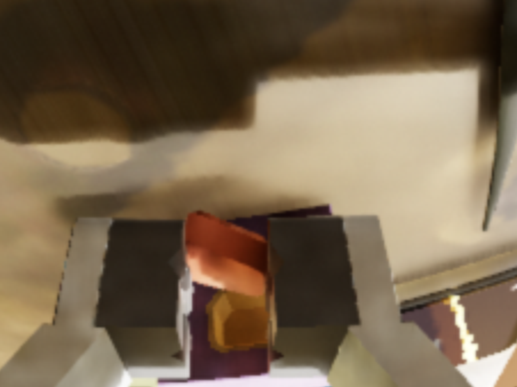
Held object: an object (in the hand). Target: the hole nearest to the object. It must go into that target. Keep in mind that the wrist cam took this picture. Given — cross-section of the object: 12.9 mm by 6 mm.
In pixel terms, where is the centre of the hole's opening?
(263, 314)
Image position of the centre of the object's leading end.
(230, 275)
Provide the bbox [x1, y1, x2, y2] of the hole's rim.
[213, 282, 315, 347]
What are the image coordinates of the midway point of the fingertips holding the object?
(227, 235)
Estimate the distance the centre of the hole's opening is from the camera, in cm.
9.7 cm
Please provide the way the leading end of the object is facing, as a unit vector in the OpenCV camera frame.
[0.09, 0.66, 0.74]
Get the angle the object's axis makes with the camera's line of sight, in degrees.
25
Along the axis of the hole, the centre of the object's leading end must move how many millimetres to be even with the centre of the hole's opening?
16.9 mm
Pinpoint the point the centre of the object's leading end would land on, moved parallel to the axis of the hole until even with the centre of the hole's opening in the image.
(247, 318)
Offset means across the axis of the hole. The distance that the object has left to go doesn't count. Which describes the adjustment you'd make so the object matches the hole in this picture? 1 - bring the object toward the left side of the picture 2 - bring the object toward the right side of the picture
2
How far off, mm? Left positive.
3.0 mm
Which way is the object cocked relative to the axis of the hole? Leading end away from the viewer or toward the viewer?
away
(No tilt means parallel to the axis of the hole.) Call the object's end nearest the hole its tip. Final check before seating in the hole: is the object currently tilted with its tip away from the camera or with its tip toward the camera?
It is tilted with its tip 5° away from the camera.
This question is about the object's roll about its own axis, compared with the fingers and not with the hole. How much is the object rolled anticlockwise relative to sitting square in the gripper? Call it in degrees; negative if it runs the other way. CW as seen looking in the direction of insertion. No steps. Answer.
-18
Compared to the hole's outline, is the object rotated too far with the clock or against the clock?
with
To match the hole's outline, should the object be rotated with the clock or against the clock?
against
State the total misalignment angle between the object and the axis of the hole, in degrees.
7
